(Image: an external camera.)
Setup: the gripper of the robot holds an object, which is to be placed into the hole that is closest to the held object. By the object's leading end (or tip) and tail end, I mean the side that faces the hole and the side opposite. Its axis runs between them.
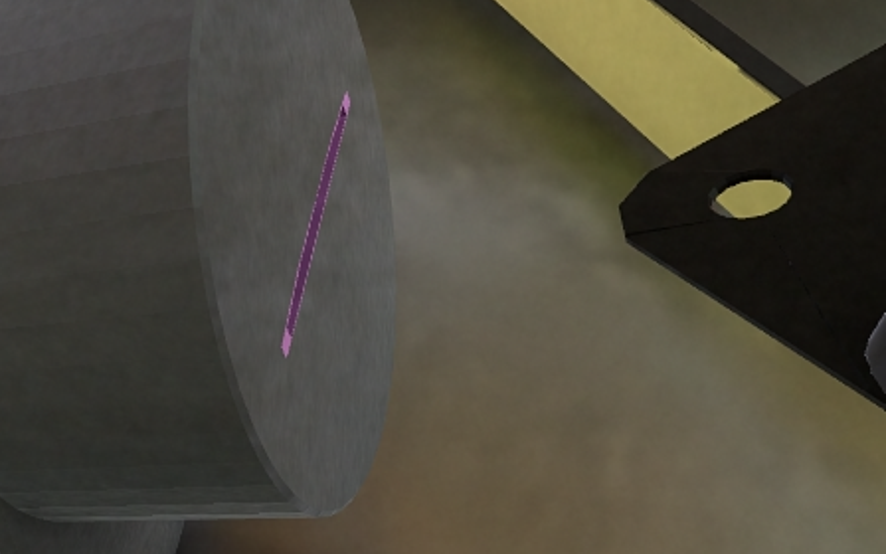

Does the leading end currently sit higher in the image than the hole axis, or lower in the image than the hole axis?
lower

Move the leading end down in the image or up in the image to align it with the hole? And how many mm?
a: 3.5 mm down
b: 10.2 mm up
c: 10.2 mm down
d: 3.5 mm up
d
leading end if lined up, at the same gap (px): (618, 170)

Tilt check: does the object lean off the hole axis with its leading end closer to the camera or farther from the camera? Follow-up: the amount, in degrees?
farther, 11.0 degrees

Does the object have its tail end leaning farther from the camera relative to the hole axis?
no

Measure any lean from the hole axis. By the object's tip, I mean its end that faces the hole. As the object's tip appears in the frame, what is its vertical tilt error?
Tip tilted up

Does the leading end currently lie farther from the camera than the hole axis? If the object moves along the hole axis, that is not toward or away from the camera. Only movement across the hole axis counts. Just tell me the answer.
no

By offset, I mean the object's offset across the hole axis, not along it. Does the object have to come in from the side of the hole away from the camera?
No
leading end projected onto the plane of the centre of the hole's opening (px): (314, 244)
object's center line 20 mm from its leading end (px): (861, 189)
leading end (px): (618, 207)

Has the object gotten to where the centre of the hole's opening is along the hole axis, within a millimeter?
no
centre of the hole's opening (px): (318, 210)
